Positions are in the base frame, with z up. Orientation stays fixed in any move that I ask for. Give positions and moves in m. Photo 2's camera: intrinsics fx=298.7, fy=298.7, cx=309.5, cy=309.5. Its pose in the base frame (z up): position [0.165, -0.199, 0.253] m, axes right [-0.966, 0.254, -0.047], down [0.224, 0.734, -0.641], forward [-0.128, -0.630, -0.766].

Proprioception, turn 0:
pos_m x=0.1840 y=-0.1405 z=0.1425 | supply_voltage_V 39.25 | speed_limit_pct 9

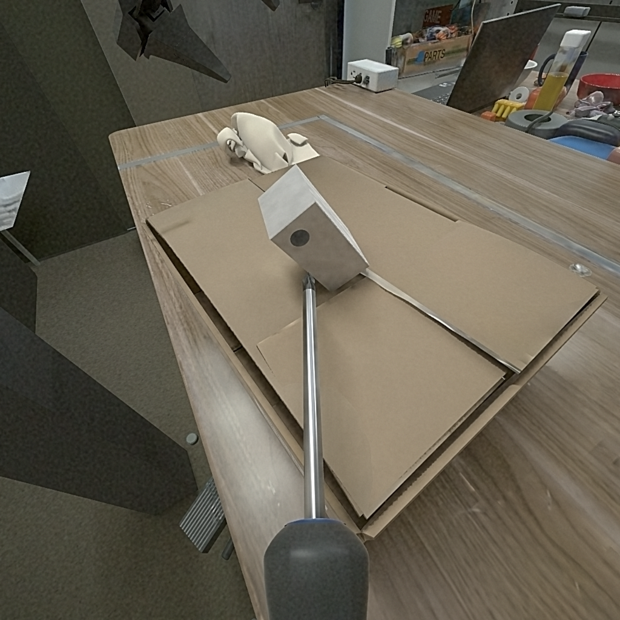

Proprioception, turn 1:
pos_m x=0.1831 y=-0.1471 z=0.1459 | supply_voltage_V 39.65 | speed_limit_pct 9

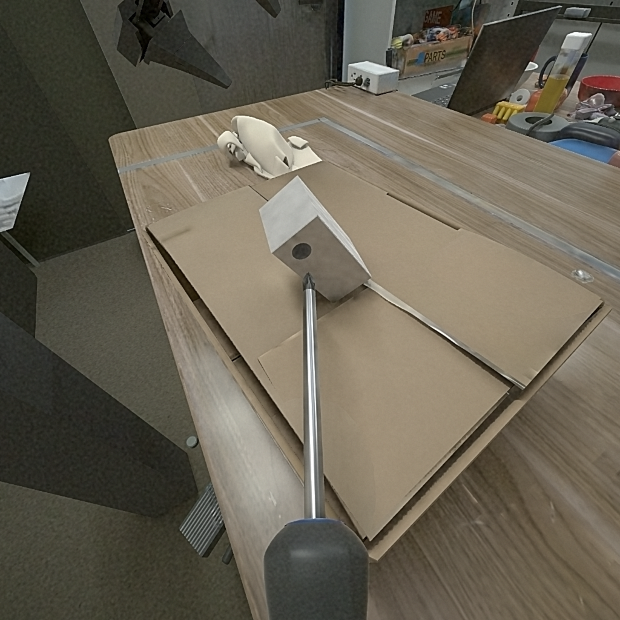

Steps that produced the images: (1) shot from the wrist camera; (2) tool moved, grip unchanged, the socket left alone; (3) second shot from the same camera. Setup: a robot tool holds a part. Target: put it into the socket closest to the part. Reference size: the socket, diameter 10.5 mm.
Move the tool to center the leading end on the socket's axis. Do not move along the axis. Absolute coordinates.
x=0.1831 y=-0.1471 z=0.1497

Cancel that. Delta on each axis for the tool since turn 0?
x=-0.0009 y=-0.0066 z=0.0034

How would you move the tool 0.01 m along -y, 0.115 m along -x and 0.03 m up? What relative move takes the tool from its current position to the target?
x=-0.1150 y=-0.0100 z=0.0300
